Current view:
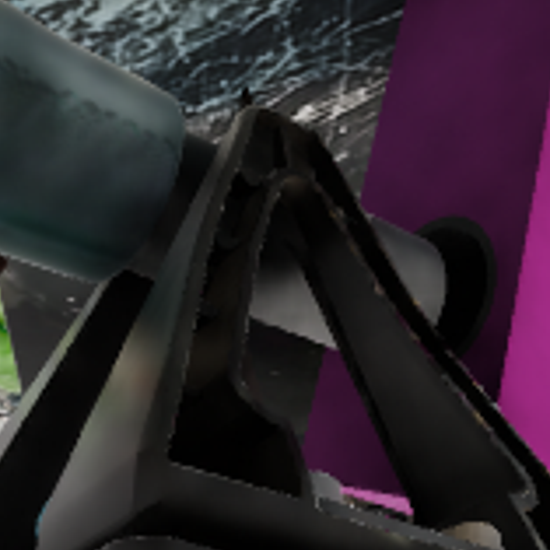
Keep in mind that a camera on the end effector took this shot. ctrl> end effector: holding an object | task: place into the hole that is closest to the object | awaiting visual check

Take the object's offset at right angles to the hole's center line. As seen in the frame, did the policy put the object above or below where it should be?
Below
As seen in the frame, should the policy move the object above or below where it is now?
Above
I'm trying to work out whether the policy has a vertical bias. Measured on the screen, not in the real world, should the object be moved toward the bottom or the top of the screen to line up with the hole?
Top
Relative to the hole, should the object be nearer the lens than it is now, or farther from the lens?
Farther
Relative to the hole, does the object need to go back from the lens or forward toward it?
Back from the lens, 2.8 mm.
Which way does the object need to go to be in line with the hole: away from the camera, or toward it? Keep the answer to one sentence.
It needs to go away from the camera.
